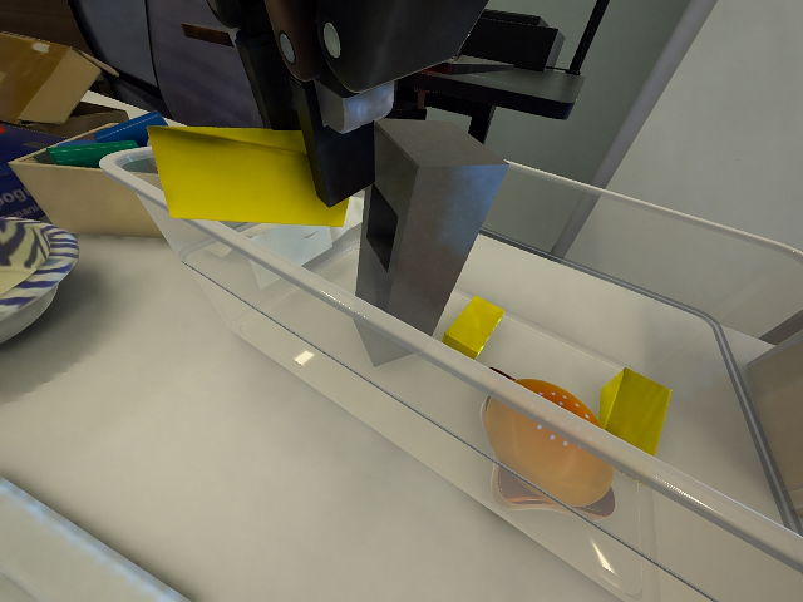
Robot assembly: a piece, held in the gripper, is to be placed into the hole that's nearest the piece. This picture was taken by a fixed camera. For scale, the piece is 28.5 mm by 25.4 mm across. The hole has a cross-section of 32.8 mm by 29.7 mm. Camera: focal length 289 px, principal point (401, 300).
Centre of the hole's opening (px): (380, 228)
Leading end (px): (342, 180)
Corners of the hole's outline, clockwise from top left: (372, 181), (398, 216), (387, 273), (366, 237)
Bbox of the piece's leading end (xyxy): [330, 130, 358, 227]
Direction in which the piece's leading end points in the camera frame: [0.88, -0.07, 0.48]
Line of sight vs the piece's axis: 72.6 degrees
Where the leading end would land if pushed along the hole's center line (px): (382, 178)
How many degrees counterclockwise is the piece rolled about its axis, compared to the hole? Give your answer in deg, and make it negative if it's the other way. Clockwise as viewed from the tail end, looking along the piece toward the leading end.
-2.9
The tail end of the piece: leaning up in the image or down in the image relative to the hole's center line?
Up
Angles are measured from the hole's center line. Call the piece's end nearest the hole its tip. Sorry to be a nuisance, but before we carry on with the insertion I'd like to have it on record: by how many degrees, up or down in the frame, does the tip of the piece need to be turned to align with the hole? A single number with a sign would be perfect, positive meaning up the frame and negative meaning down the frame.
+9.0°
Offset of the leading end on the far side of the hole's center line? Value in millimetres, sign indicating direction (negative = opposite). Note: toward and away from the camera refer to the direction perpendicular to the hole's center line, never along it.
-9
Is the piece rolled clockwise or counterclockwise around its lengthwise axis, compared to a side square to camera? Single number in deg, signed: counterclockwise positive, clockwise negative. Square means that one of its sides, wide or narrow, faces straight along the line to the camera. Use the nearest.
-28.2
